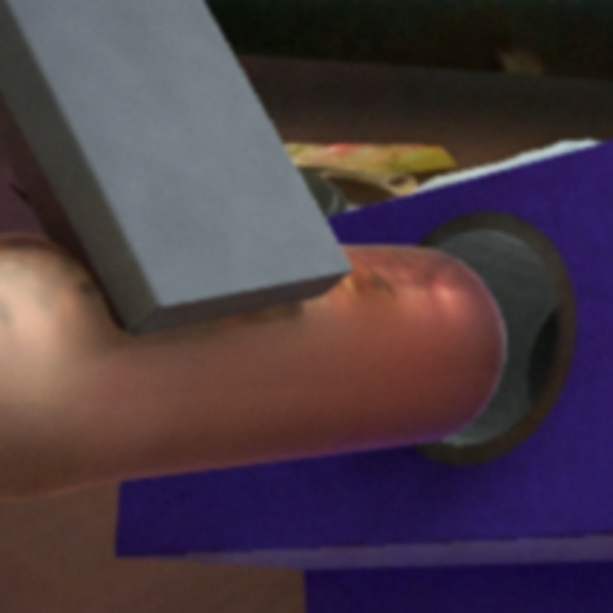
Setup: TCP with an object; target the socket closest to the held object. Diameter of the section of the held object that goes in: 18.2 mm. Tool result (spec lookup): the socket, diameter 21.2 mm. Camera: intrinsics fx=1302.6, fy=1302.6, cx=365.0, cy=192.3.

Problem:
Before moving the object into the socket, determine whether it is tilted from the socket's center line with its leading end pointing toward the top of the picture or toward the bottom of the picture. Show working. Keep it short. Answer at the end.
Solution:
Leading end at (456, 341)
30 mm back along its center line: (236, 357)
If it were straight, that would be at (226, 278)
The difference has a component of 73.3 px toward the bottom of the picture
At about 12.52 px/mm, that's 73.3 / 12.52 = 5.9 mm
Its back end leans asin(5.9 / 30) = 11° that way, so its leading end points toward the top of the picture
Answer: up
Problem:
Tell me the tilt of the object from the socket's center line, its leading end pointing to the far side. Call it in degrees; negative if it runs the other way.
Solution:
6
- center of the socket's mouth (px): (468, 335)
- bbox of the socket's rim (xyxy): [387, 229, 559, 445]
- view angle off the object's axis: 36°
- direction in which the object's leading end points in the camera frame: [0.64, 0.04, 0.77]
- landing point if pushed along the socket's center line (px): (467, 344)
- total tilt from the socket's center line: 13°
